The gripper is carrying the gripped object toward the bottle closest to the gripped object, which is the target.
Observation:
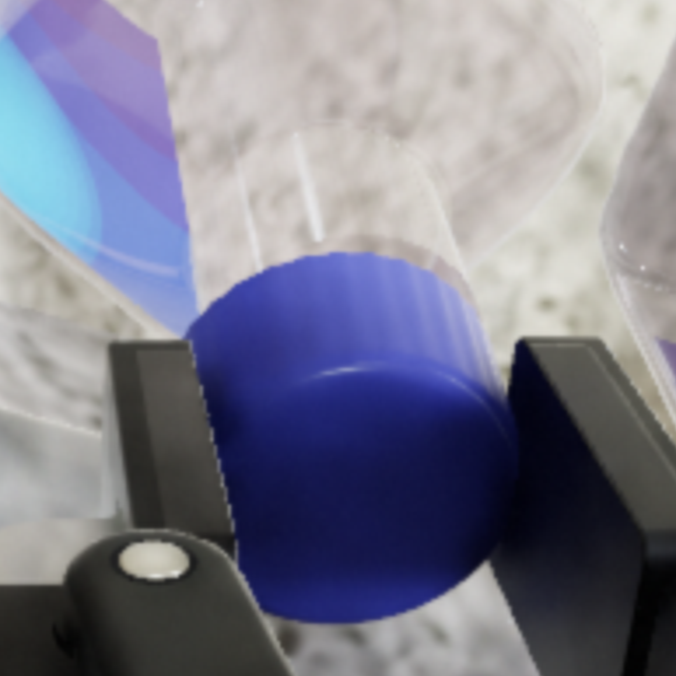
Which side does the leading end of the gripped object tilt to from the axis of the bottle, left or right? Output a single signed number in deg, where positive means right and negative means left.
0

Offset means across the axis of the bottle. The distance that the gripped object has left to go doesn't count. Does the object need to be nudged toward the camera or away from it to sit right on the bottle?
Toward it

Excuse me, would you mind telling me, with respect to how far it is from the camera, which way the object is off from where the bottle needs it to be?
Too far from the camera

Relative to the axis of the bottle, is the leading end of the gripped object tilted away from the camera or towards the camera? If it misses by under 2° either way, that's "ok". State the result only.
ok

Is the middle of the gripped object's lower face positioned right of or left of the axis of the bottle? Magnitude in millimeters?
Left, 2.4 mm

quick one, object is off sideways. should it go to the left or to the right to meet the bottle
to the right

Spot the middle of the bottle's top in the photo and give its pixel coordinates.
x=344, y=355

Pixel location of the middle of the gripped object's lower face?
x=327, y=395

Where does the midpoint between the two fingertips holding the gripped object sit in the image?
x=345, y=443

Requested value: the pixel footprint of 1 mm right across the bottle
10.9

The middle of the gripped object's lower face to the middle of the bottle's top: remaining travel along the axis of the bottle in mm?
2.8 mm

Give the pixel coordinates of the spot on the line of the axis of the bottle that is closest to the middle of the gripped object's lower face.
x=348, y=371

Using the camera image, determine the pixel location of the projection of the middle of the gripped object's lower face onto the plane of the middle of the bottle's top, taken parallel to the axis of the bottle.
x=323, y=379
